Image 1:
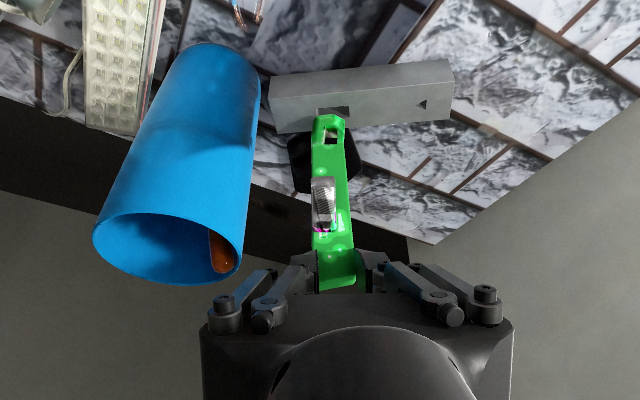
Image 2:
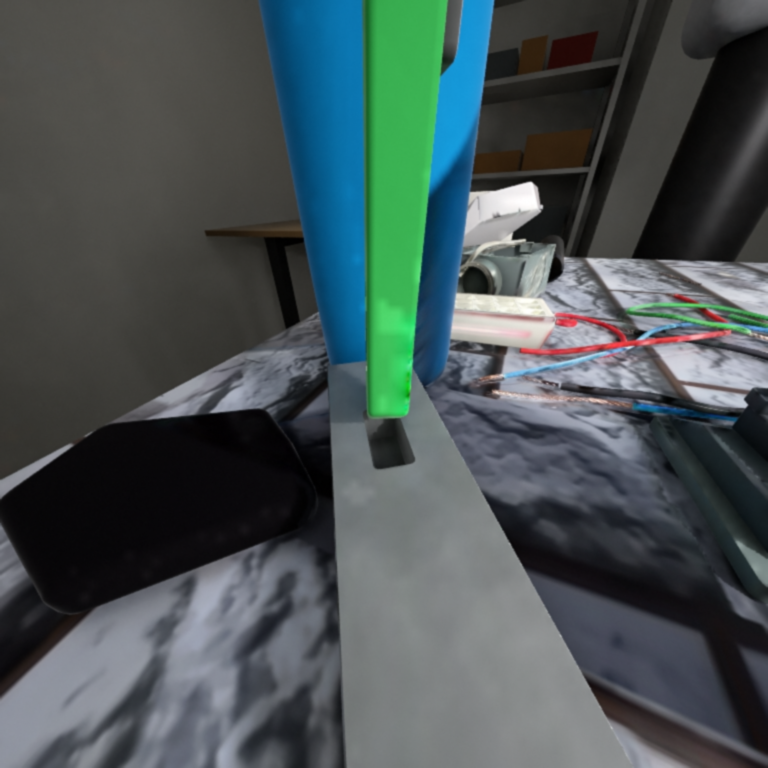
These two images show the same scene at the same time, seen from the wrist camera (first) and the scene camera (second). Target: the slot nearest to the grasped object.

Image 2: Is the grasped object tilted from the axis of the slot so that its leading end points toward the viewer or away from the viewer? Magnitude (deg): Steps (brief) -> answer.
If it were straight, the grasped object would be seen about 52° from end-on
It's seen about 51° from end-on
Its back end leans 52 - 51 = 1° toward the viewer, so its leading end points away from the viewer
=> 1° away
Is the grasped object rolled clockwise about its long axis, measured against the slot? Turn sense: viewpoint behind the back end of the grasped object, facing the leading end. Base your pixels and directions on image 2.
yes
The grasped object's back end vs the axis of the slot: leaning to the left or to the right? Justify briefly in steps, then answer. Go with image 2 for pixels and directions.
Leading end at (384, 409)
50 mm back along its center line: (390, 224)
If it were straight, that would be at (376, 224)
The difference has a component of 14.3 px to the right
At about 4.7 px/mm, that's 14.3 / 4.7 = 3.0 mm
Its back end leans asin(3.0 / 50) = 3° that way, so its leading end points to the left
=> right
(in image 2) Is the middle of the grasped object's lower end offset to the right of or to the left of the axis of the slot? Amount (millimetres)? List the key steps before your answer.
Leading end at (384, 409), slot at (386, 433)
Gap along the axis ≈ 6.8 mm
Pushed straight in, it lands at (384, 425)
Its miss has a component of 1.2 px to the left
Scale that way ≈ 3.14 px/mm
Offset = 1.2 / 3.14 = 0.4 mm
=> 0.4 mm left
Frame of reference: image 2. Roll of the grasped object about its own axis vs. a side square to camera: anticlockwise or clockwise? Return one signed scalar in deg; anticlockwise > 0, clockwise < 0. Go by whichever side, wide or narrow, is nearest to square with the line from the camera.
6
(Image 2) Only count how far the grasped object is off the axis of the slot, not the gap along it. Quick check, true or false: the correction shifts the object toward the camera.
True
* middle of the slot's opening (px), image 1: (332, 113)
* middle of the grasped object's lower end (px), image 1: (328, 118)
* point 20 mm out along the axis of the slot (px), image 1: (333, 129)
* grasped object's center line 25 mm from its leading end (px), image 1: (328, 139)
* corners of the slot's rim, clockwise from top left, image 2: (362, 410), (395, 405), (416, 462), (374, 470)
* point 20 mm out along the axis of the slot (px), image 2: (384, 379)
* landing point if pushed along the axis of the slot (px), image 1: (328, 113)
